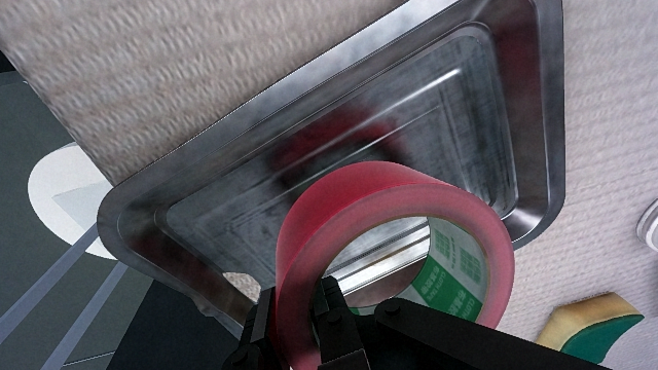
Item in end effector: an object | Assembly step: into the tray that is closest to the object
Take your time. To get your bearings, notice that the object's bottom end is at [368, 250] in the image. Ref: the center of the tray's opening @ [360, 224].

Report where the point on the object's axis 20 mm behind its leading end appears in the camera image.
[382, 270]
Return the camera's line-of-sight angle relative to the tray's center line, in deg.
42.1
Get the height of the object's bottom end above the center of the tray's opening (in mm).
20.1
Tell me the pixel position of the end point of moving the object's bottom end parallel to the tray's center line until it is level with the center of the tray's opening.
[359, 226]
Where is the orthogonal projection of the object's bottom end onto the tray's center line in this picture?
[369, 247]
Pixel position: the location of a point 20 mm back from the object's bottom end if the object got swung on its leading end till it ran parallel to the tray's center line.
[379, 279]
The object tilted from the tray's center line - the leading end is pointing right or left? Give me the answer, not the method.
Left
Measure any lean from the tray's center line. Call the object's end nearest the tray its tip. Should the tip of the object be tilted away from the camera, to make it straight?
No
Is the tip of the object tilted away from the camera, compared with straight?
Yes
